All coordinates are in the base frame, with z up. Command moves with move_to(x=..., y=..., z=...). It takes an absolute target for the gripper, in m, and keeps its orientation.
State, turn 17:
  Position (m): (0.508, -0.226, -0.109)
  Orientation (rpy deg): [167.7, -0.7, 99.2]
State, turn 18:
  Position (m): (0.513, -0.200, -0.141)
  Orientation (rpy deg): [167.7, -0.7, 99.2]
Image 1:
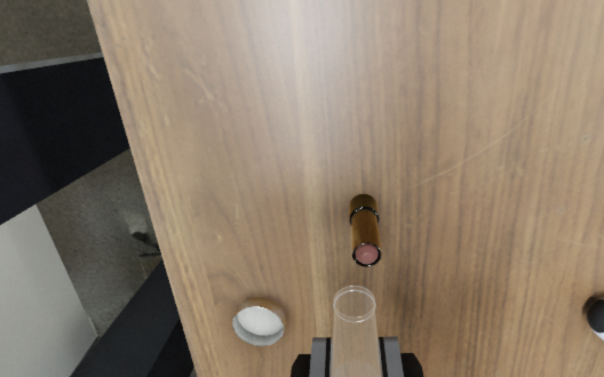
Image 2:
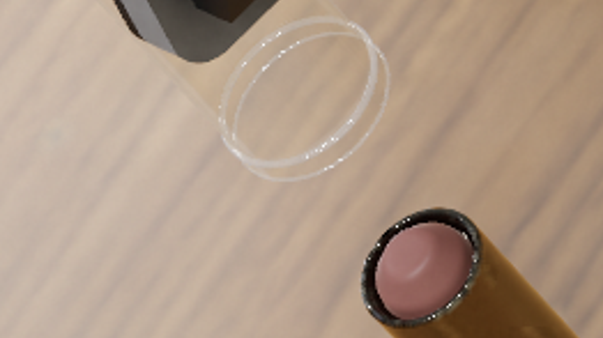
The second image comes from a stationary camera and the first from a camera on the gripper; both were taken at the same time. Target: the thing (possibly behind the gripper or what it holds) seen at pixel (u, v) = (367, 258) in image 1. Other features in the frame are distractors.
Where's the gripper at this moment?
(0.513, -0.200, -0.141)
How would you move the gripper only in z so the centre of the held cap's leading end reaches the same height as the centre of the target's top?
move_to(x=0.513, y=-0.200, z=-0.173)
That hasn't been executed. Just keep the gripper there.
move_to(x=0.513, y=-0.200, z=-0.141)
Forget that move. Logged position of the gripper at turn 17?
(0.508, -0.226, -0.109)
